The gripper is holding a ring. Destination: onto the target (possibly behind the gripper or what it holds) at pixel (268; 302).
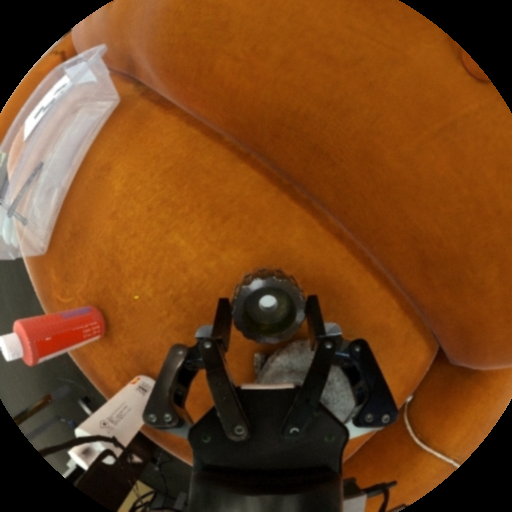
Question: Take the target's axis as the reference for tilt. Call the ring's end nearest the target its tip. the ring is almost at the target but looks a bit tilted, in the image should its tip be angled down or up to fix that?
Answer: its tip should be angled down.

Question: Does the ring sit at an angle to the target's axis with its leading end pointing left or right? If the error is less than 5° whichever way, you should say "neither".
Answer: neither

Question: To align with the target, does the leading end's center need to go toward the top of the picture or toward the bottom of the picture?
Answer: Down

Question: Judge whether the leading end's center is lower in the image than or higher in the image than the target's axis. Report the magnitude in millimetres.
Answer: 4.9 mm higher
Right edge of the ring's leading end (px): [301, 298]
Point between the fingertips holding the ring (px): [269, 300]
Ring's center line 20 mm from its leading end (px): [268, 307]
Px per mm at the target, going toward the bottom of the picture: 1.1
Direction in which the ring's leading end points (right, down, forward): [0.02, -0.14, 0.99]

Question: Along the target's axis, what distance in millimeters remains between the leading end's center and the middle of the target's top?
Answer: Can't tell exactly when looking along the axis: roughly 0 to 15 mm. A side view would help.
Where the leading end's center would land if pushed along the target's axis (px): [267, 297]
